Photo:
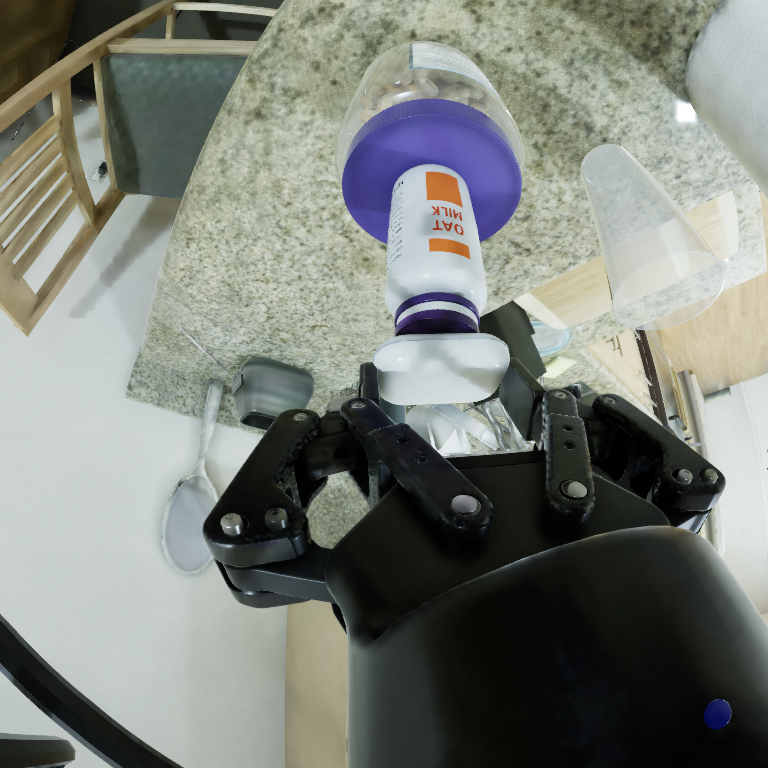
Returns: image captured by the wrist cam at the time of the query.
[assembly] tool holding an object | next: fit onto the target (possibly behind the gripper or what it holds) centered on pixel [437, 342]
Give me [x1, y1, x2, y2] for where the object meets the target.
[330, 270, 480, 420]
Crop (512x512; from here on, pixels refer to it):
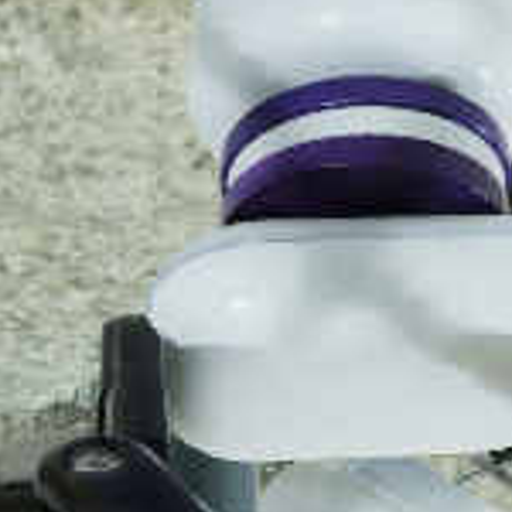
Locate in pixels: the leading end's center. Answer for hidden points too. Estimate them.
[369, 286]
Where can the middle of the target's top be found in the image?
[365, 247]
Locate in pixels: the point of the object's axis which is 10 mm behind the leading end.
[377, 350]
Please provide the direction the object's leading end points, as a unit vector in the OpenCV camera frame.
[-0.04, -0.88, 0.48]
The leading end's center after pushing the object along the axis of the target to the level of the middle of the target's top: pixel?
[369, 266]
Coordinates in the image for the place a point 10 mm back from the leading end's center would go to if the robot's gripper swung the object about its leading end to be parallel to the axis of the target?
[371, 353]
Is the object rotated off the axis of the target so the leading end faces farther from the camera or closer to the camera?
Farther
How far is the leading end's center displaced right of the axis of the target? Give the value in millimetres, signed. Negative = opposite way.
0.4
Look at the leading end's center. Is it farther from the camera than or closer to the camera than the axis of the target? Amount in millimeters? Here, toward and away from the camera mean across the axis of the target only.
5.1 mm farther
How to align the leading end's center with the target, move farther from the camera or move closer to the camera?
Closer
